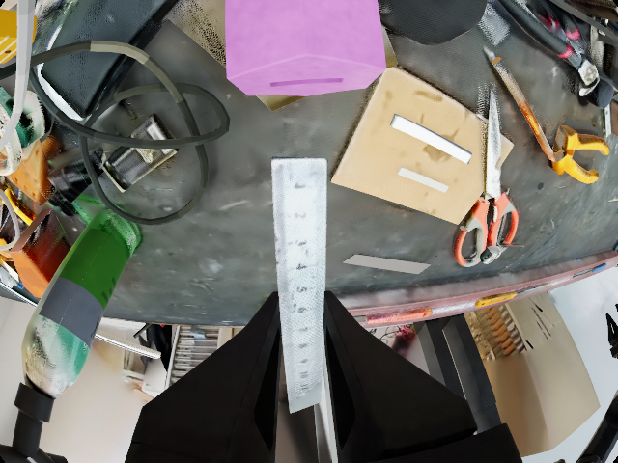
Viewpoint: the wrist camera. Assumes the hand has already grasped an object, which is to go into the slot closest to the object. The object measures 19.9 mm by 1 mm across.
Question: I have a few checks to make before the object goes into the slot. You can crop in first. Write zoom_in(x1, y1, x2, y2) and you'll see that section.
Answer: zoom_in(110, 10, 450, 350)
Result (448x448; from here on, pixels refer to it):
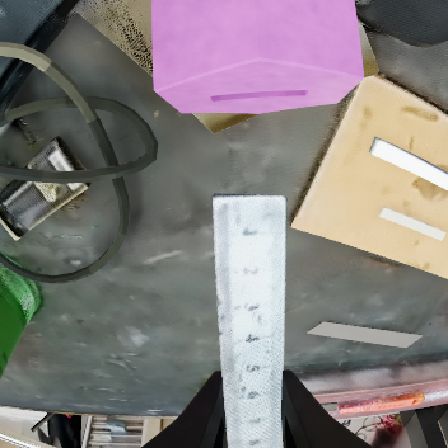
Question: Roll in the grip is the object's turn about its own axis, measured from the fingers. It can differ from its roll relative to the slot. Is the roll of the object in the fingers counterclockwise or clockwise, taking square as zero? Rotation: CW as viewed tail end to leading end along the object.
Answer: clockwise
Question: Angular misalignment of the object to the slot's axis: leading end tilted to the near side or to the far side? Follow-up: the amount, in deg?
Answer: 0°
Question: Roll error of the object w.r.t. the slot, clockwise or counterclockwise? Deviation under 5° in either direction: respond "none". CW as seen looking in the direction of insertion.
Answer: clockwise
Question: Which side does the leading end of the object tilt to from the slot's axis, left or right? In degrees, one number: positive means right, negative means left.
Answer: +4
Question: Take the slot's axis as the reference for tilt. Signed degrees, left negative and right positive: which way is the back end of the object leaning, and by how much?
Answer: -4°
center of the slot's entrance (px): (259, 94)
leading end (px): (250, 192)
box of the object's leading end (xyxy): [213, 192, 286, 193]
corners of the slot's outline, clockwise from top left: (209, 96), (309, 90), (306, 95), (212, 101)
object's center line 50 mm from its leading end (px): (252, 365)
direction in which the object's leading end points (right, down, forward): [0.00, -0.95, -0.31]
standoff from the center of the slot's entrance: 25.6 mm
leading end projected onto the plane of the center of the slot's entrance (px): (243, 95)
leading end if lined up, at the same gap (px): (266, 191)
